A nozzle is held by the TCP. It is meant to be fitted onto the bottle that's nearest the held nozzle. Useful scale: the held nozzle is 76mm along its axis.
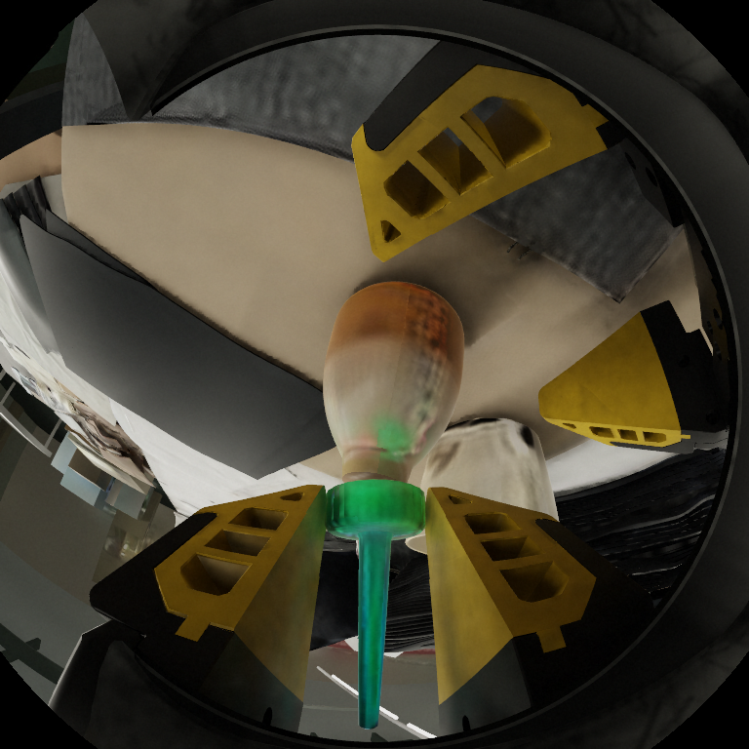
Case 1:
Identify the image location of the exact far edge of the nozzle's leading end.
(372, 509)
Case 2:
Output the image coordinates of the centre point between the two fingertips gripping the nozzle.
(376, 500)
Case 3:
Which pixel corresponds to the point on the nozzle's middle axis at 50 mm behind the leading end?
(375, 652)
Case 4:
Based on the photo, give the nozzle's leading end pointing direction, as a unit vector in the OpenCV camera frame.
[0.00, -0.76, 0.65]
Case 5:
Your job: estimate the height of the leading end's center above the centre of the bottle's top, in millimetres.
9 mm
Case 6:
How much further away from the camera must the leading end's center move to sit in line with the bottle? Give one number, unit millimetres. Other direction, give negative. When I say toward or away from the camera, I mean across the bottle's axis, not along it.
+15
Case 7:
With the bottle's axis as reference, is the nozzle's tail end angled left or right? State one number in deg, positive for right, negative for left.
+10
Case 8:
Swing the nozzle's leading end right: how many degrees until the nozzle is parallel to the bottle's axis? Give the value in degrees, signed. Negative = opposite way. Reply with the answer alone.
+10
